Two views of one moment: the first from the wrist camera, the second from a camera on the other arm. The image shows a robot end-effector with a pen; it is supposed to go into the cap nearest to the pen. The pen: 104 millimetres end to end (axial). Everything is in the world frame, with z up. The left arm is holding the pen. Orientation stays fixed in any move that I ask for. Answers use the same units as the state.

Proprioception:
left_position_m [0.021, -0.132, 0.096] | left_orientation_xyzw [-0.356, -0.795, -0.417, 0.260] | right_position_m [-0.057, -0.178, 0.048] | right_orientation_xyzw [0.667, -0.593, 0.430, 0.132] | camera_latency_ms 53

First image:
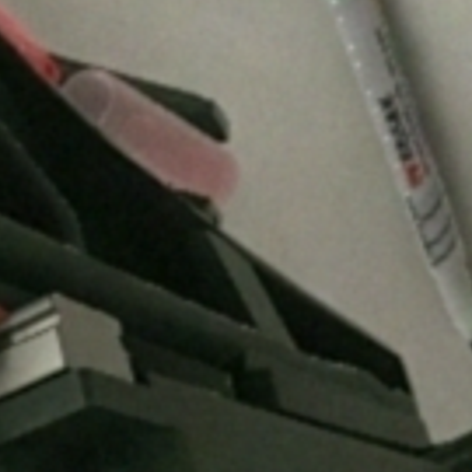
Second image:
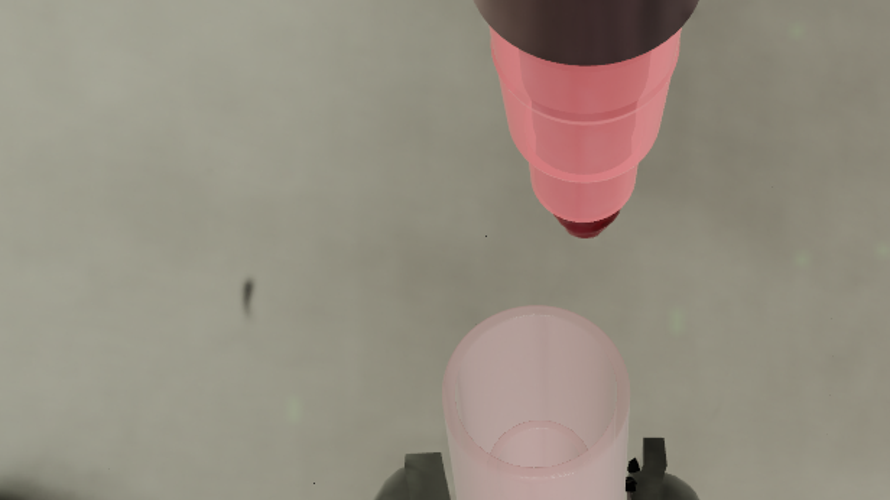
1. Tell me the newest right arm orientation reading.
[0.667, -0.593, 0.430, 0.132]
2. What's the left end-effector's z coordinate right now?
0.096
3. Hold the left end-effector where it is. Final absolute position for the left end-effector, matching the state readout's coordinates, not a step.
[0.021, -0.132, 0.096]
